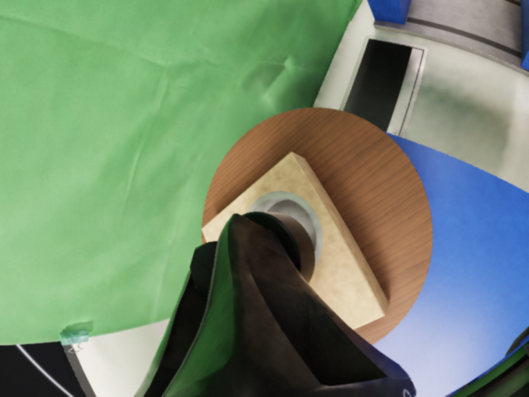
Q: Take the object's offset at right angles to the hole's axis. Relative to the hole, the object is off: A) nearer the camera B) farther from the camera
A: A
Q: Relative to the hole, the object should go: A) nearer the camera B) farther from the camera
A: B
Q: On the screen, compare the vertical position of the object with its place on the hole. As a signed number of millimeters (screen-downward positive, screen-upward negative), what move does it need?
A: -8 mm
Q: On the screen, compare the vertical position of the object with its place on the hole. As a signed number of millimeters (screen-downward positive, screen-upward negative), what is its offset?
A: +8 mm
